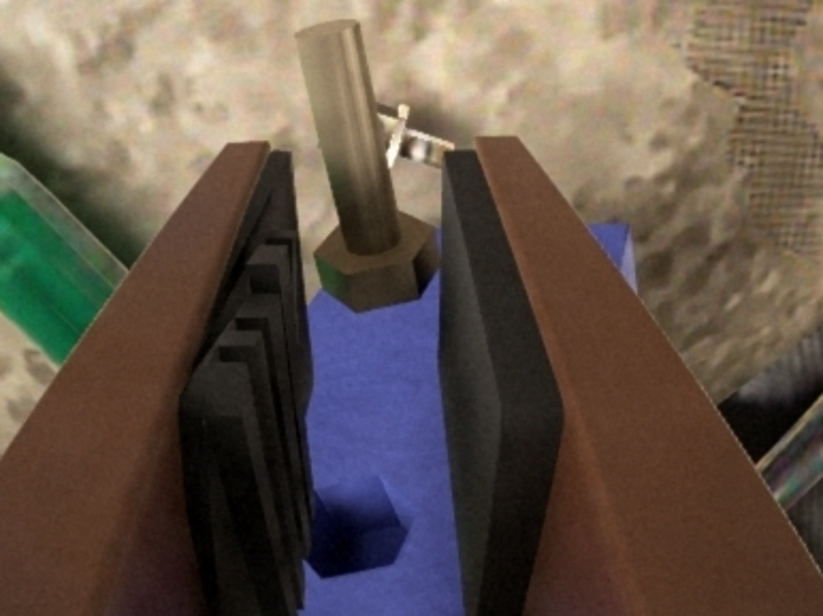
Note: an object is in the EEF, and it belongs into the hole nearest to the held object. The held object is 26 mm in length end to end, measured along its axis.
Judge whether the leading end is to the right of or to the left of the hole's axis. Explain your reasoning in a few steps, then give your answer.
Leading end at (382, 277), hole at (351, 524)
Gap along the axis ≈ 35.3 mm
Pushed straight in, it lands at (455, 489)
Its miss has a component of 109.3 px to the right
Scale that way ≈ 7.55 px/mm
Offset = 109.3 / 7.55 = 14.5 mm
Answer: Right

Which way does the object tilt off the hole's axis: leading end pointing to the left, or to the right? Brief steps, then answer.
Leading end at (382, 277)
20 mm back along its center line: (340, 92)
If it were straight, that would be at (321, 96)
The difference has a component of 19.0 px to the right
At about 11.07 px/mm, that's 19.0 / 11.07 = 1.7 mm
Its back end leans asin(1.7 / 20) = 5° that way, so its leading end points to the left
Answer: Left
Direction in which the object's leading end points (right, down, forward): [0.19, 0.87, 0.46]
